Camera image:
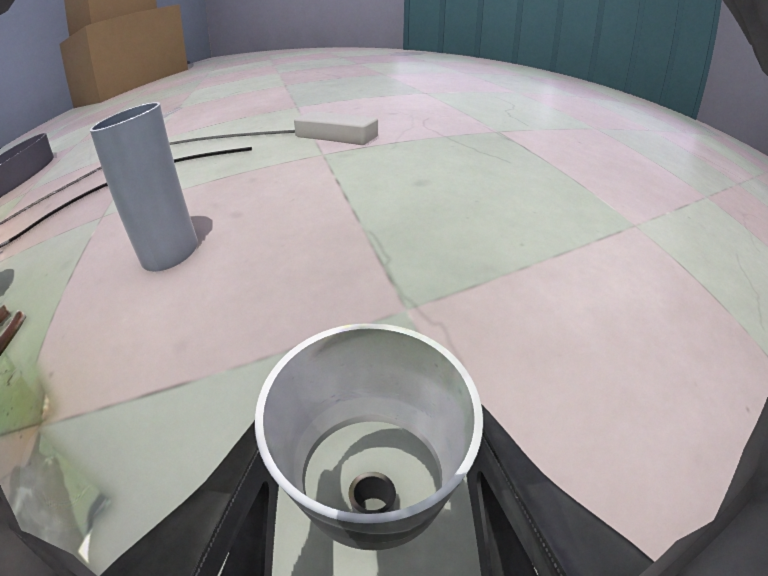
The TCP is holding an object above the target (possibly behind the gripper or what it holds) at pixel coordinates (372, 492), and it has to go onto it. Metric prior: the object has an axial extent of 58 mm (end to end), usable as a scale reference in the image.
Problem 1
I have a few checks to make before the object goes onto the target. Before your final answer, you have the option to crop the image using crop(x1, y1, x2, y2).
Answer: crop(290, 356, 510, 576)
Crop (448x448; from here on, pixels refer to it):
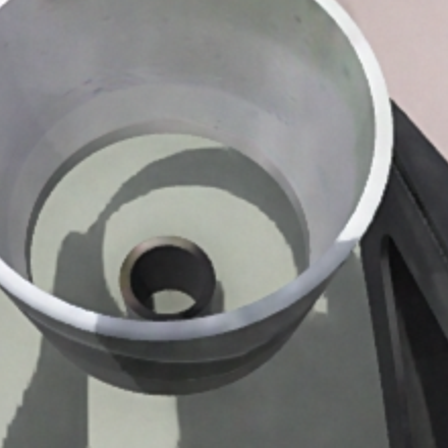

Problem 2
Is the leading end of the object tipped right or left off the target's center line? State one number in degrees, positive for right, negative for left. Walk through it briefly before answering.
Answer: Leading end at (167, 253)
50 mm back along its center line: (160, 138)
If it were straight, that would be at (160, 134)
The difference has a component of 0.3 px left
At about 8.11 px/mm, that's 0.3 / 8.11 = 0.0 mm
Its tail end leans asin(0.0 / 50) = 0° that way
Final answer: 0

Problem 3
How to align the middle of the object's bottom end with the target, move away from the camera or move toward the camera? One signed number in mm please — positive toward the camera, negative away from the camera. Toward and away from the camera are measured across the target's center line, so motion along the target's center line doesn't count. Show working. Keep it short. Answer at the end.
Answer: Leading end at (167, 253), target at (167, 278)
Gap along the axis ≈ 6.0 mm
Pushed straight on, it lands at (168, 262)
Its miss has a component of 15.7 px away from the camera
Scale that way ≈ 4.9 px/mm
Offset = 15.7 / 4.9 = 3.2 mm
Final answer: +3.2

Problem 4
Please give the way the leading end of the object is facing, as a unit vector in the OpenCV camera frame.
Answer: [-0.01, 0.73, 0.68]

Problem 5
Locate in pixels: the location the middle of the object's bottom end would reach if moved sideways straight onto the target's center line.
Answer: (166, 269)
